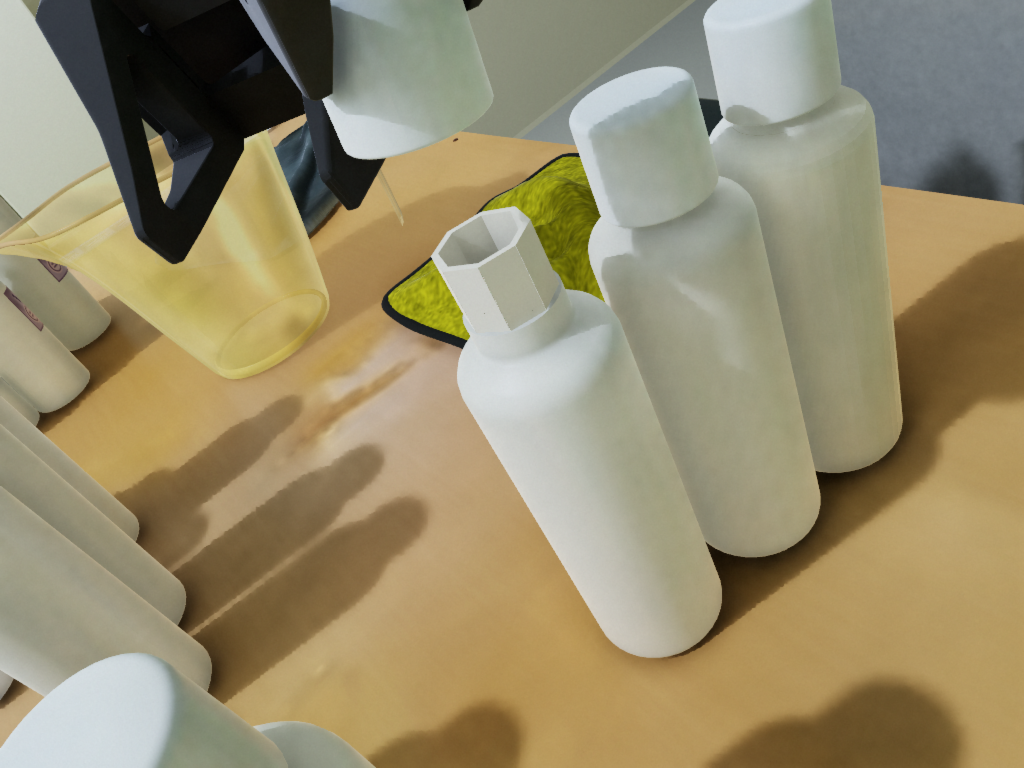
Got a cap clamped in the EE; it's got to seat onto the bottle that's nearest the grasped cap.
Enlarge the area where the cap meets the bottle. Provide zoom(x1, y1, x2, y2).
zoom(230, 0, 640, 410)
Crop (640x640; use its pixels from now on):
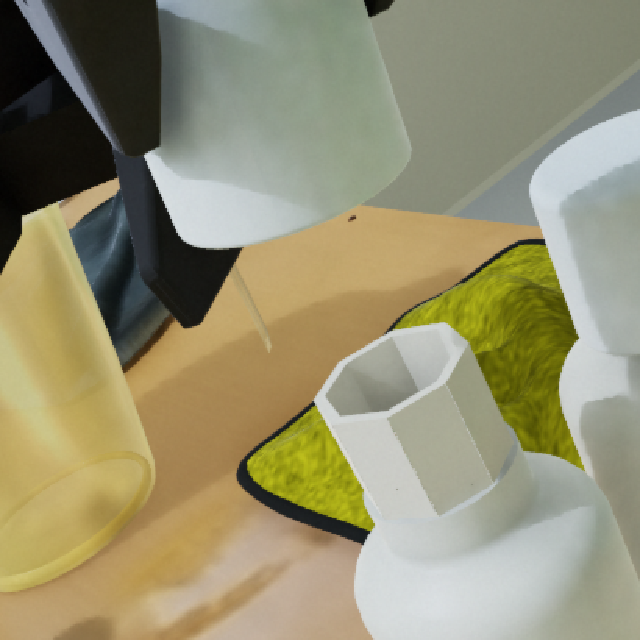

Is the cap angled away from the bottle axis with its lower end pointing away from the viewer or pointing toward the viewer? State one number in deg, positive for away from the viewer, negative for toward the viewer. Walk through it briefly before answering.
Lower end at (294, 190)
10 mm back along its center line: (257, 92)
If it were straight, that would be at (248, 97)
The difference has a component of 0.5 px away from the viewer
At about 2.74 px/mm, that's 0.5 / 2.74 = 0.2 mm
Its upper end leans asin(0.2 / 10) = 1° that way, so its lower end points toward the viewer
Answer: -1

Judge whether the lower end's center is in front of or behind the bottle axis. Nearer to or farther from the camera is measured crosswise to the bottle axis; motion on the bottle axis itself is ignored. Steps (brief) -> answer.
Lower end at (294, 190), bottle at (390, 370)
Gap along the axis ≈ 25.8 mm
Pushed straight on, it lands at (395, 394)
Its miss has a component of 23.8 px toward the viewer
Scale that way ≈ 4.05 px/mm
Offset = 23.8 / 4.05 = 5.9 mm
Answer: In front

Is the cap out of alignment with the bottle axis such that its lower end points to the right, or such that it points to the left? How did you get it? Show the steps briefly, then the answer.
Lower end at (294, 190)
10 mm back along its center line: (257, 92)
If it were straight, that would be at (248, 97)
The difference has a component of 10.3 px to the right
At about 10.37 px/mm, that's 10.3 / 10.37 = 1.0 mm
Its upper end leans asin(1.0 / 10) = 6° that way, so its lower end points to the left
Answer: Left

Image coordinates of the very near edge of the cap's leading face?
(313, 228)

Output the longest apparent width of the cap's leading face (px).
248 px

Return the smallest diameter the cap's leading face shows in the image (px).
78 px

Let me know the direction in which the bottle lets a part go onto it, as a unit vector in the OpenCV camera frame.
[0.37, 0.70, 0.61]

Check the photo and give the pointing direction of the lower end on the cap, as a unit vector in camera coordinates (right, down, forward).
[0.29, 0.75, 0.60]

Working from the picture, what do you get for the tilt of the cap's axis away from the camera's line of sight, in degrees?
73°

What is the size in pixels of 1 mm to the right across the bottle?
8.5

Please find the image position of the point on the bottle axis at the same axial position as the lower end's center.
(292, 171)

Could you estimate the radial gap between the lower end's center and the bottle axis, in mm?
5.9 mm
